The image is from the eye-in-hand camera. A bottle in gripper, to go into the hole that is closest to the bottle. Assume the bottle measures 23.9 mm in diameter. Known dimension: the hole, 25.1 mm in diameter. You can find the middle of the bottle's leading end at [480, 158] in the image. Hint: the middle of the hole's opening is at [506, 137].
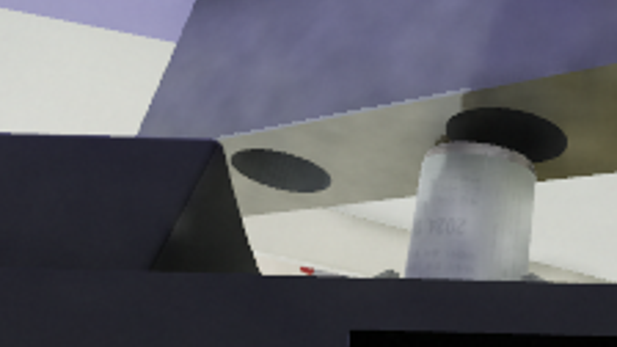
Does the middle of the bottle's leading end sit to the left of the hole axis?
Yes

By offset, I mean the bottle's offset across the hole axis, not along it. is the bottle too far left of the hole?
yes

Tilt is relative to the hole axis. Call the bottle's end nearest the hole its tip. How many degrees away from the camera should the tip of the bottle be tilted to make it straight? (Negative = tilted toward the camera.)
6°

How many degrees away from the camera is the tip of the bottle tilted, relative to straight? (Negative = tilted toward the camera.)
-6°

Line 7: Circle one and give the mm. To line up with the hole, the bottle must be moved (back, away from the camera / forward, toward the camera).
Forward, toward the camera, 8 mm

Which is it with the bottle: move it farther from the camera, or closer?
Move it closer to the camera, 8 mm.
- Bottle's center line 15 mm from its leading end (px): [471, 232]
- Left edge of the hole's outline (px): [445, 128]
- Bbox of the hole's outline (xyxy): [445, 107, 567, 163]
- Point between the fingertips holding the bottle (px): [455, 290]
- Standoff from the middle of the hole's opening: 2 mm
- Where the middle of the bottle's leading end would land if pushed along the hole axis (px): [481, 150]
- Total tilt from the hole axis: 6°
